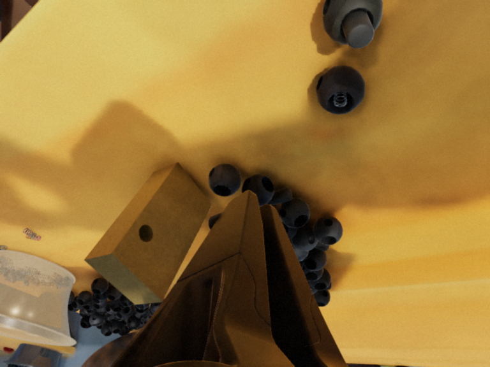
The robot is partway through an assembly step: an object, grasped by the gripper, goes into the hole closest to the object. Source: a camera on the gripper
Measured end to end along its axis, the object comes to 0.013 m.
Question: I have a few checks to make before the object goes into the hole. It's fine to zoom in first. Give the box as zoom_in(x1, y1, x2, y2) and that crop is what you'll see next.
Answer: zoom_in(80, 160, 250, 330)
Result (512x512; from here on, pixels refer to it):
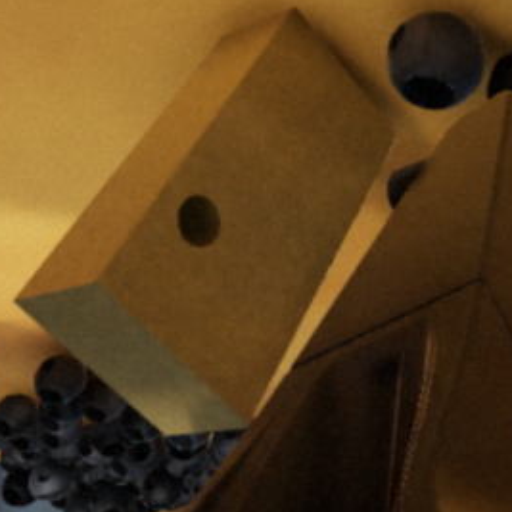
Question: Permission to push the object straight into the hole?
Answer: No. Tilt the object's rear end 5 degrees toward the bottom of the picture and 4 degrees toward the viewer, pivoting on its leading end. Shift the object 0.38 cm toward the top of the picture and 0.37 cm away from the viewer. Then slide it straight in.
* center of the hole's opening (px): [199, 220]
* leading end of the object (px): [403, 197]
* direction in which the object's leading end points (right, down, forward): [-0.82, 0.34, 0.46]
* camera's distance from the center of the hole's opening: 16.7 cm
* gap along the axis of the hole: 4.41 cm
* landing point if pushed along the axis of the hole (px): [185, 249]
